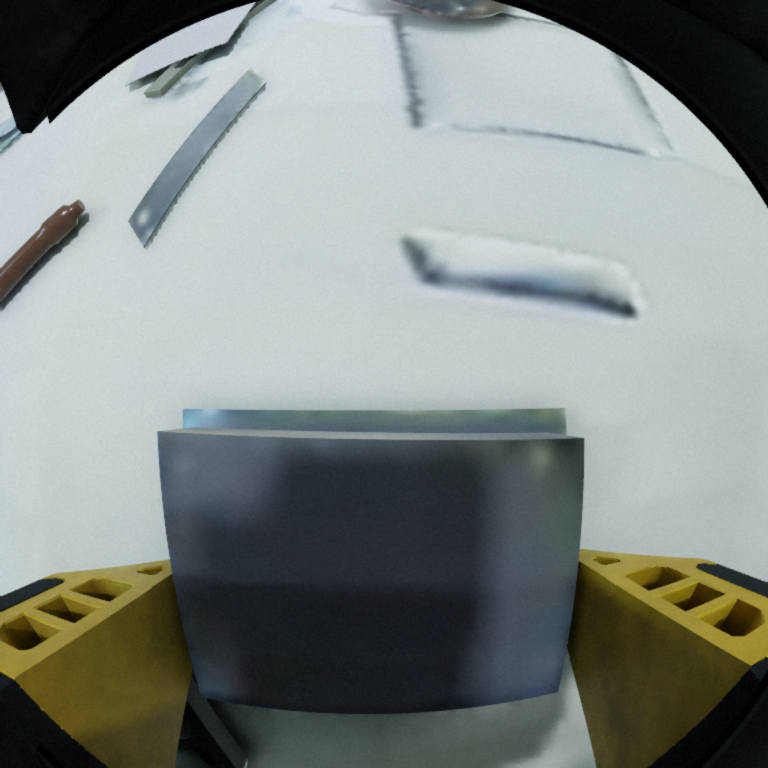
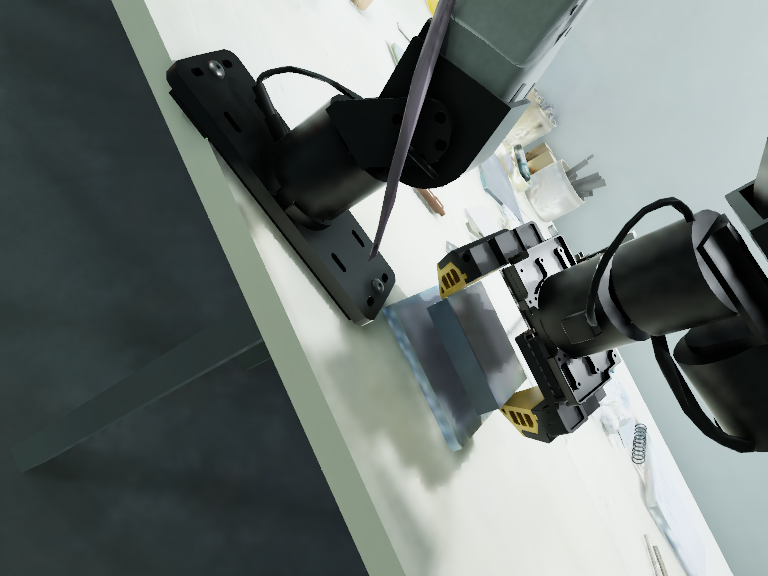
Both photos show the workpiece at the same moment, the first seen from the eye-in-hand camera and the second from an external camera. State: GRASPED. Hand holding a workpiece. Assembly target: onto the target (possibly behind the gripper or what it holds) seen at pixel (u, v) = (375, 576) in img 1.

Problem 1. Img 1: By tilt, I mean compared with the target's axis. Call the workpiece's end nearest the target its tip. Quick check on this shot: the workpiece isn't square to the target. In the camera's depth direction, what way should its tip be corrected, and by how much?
Away from the camera, 4°
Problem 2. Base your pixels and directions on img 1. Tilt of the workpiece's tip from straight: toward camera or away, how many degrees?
Toward, 4°
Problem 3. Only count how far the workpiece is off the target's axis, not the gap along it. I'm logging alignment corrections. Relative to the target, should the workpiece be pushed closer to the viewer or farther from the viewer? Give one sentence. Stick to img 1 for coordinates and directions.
It should be pushed farther from the viewer.
